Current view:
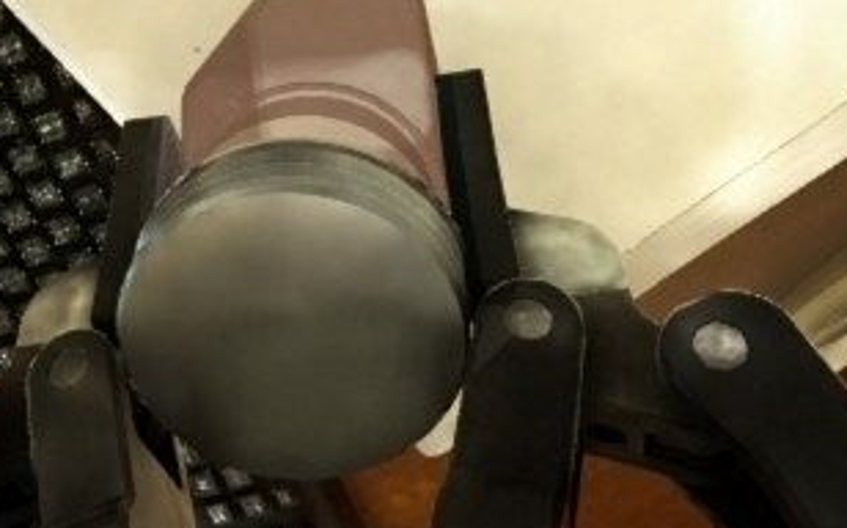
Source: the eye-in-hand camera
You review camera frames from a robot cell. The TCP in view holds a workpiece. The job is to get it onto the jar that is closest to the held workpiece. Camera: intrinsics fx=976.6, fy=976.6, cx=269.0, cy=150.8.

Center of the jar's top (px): (304, 245)
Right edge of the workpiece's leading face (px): (474, 310)
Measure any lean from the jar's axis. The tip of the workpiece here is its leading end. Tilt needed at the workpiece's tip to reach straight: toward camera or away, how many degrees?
Away, 7.2°
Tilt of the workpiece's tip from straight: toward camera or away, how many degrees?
Toward, 7.2°
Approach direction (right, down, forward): [0.07, -0.31, 0.95]
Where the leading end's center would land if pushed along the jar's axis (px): (304, 257)
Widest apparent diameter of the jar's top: 267 px
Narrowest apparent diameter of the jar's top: 246 px
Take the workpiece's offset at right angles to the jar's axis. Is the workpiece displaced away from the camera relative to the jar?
Yes
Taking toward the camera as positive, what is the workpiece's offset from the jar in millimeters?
-2 mm
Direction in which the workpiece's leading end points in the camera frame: [0.10, -0.43, 0.90]
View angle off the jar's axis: 24.0 degrees
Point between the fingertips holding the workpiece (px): (309, 122)
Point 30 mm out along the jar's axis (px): (294, 357)
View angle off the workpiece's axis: 33.8 degrees
